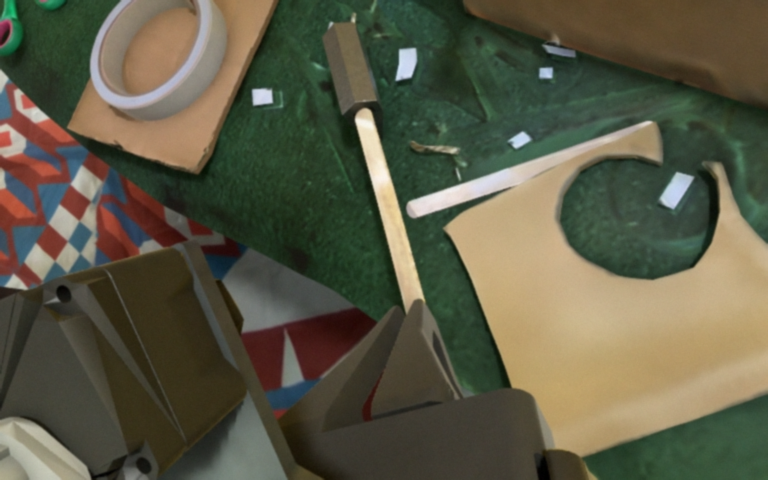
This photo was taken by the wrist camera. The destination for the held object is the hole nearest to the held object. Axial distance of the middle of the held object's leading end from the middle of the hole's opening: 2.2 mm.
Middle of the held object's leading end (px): [361, 110]
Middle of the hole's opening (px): [363, 113]
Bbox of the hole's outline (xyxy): [350, 106, 375, 119]
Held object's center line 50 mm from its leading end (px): [386, 201]
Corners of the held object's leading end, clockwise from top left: [354, 114], [366, 105], [368, 107], [357, 115]
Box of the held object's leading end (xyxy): [354, 105, 368, 115]
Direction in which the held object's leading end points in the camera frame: [-0.24, -0.91, 0.33]
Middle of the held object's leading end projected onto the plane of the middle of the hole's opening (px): [360, 106]
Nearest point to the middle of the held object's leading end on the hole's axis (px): [364, 116]
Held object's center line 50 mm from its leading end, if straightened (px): [386, 202]
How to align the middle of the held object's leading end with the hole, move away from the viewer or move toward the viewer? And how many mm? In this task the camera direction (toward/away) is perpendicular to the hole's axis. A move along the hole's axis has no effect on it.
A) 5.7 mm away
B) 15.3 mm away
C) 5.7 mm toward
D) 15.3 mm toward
A
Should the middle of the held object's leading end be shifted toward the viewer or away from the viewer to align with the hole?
Away
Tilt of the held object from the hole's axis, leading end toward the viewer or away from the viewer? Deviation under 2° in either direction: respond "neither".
neither
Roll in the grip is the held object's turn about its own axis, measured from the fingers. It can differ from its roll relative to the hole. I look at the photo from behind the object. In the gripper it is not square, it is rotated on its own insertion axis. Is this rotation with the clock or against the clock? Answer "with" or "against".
against
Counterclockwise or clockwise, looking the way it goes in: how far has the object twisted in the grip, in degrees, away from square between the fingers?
counterclockwise, 13 degrees
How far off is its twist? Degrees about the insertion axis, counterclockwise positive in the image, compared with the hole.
+19
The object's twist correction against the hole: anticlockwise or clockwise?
The twist correction is clockwise.
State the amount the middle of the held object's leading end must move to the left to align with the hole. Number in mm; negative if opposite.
-0.3
